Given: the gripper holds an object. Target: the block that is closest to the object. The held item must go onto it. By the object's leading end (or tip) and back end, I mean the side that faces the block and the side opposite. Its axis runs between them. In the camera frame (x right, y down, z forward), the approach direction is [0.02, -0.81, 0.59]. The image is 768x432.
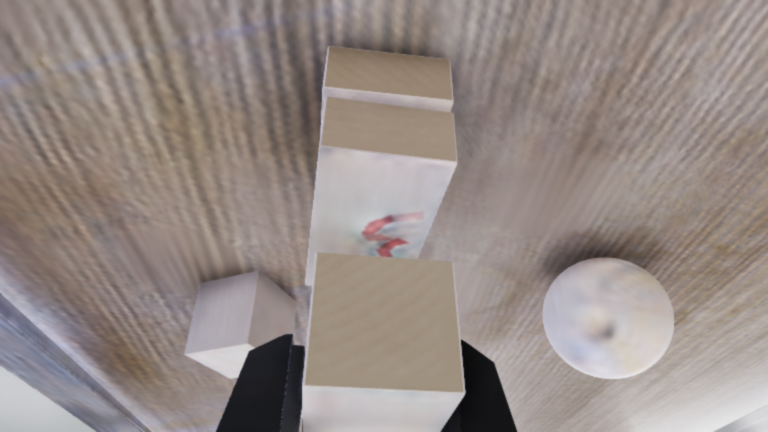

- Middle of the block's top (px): [367, 235]
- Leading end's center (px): [370, 321]
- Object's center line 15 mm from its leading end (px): [369, 379]
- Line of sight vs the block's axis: 56°
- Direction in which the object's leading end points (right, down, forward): [0.00, -0.79, 0.61]
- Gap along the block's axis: 16 mm
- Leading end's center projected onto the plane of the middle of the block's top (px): [372, 267]
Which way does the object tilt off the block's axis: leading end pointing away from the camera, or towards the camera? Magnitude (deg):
2° away
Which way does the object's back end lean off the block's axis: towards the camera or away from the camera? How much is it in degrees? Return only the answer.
2° towards
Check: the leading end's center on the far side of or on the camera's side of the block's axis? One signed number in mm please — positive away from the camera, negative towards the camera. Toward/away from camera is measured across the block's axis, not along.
15
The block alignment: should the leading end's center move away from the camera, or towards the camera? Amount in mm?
15 mm towards
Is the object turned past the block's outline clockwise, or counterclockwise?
counterclockwise
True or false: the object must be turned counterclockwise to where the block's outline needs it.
False
